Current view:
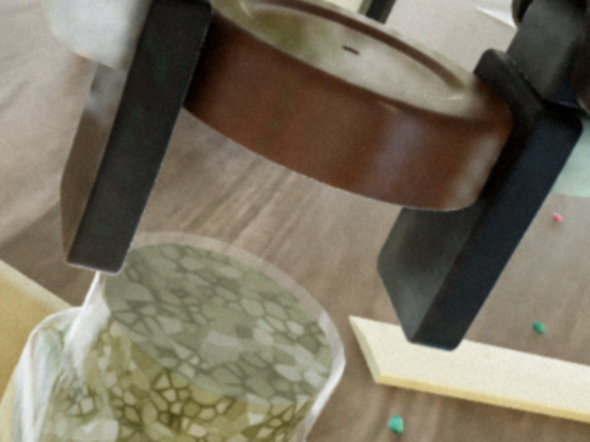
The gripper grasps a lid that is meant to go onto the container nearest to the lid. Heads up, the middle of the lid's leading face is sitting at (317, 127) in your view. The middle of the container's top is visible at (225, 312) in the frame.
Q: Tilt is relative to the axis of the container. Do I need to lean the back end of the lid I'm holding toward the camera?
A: Yes.

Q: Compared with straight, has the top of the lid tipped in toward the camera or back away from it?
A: It has tipped 7.4 degrees back away from the camera.

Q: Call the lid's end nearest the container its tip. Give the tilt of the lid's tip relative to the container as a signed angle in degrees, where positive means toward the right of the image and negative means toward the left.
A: +3.2°

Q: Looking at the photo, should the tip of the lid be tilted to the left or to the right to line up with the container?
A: To the left.

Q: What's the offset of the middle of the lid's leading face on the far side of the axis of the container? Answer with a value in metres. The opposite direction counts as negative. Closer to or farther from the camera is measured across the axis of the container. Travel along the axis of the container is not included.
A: 0.0061

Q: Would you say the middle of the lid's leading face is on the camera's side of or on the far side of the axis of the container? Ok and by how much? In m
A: Far side, 0.0061 m

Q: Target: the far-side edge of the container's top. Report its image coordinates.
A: (255, 252)

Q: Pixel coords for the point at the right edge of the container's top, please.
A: (345, 372)

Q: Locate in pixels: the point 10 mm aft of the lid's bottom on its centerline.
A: (348, 55)

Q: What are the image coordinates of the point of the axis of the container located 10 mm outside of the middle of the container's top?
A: (254, 255)

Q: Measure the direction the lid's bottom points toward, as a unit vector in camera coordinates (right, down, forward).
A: [-0.36, 0.83, 0.43]

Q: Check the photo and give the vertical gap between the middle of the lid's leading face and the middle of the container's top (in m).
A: 0.0278 m

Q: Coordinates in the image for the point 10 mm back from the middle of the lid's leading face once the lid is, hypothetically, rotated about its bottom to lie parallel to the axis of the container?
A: (350, 60)

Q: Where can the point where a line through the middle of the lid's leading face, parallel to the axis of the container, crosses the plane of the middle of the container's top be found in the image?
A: (234, 290)
